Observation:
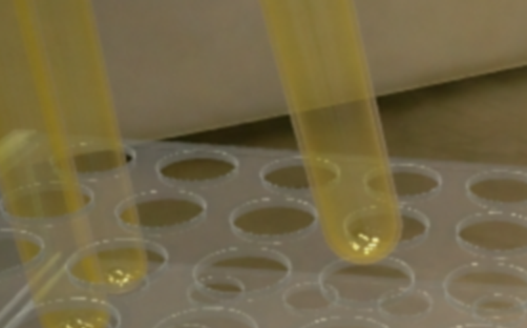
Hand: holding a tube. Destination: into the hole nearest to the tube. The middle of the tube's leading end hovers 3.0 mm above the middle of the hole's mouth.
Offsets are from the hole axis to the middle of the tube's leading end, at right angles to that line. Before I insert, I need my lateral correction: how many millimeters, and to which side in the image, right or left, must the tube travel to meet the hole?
0.7 mm, left
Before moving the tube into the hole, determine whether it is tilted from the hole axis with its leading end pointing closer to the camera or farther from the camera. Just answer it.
closer
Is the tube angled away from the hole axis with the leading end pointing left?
no
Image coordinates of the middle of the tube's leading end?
[371, 259]
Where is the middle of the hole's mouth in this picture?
[367, 277]
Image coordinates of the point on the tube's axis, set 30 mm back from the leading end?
[321, 58]
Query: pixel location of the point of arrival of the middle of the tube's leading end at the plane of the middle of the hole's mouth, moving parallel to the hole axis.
[371, 277]
